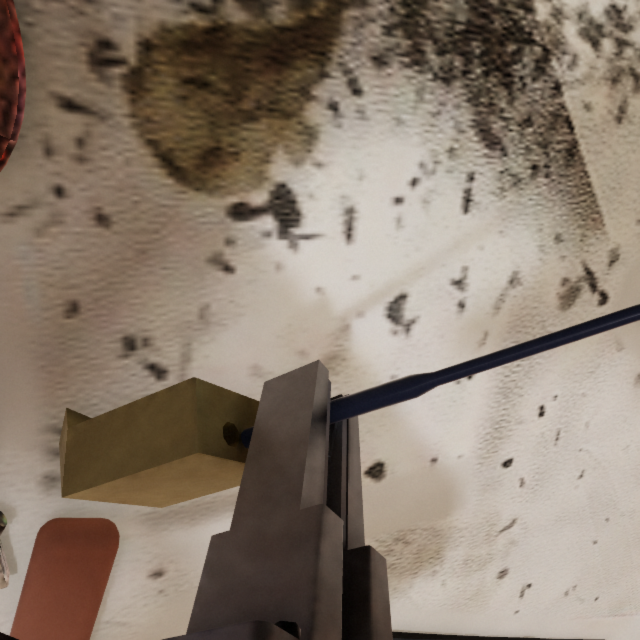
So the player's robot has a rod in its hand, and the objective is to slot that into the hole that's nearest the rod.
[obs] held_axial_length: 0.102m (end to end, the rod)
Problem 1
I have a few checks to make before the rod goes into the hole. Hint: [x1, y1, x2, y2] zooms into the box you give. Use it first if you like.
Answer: [190, 390, 290, 490]
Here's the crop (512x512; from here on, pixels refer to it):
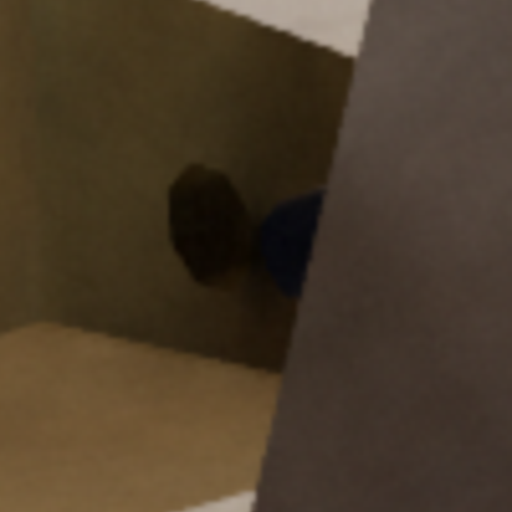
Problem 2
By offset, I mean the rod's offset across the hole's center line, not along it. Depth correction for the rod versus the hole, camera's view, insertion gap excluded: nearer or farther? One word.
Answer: nearer
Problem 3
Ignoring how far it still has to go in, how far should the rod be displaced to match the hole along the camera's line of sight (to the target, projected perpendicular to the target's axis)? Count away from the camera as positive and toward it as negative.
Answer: -5 mm
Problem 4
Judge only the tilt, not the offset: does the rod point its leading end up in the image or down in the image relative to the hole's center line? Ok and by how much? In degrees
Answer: 0°
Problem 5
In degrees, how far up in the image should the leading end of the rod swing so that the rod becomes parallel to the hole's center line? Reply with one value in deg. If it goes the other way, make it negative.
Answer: 0
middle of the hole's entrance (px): [210, 227]
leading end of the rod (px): [293, 251]
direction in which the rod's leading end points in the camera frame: [-0.84, 0.34, 0.42]
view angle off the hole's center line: 53°
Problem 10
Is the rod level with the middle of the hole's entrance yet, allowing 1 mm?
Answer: yes
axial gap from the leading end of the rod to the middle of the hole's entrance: 1 mm
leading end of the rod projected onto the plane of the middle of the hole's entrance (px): [282, 255]
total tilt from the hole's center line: 0°
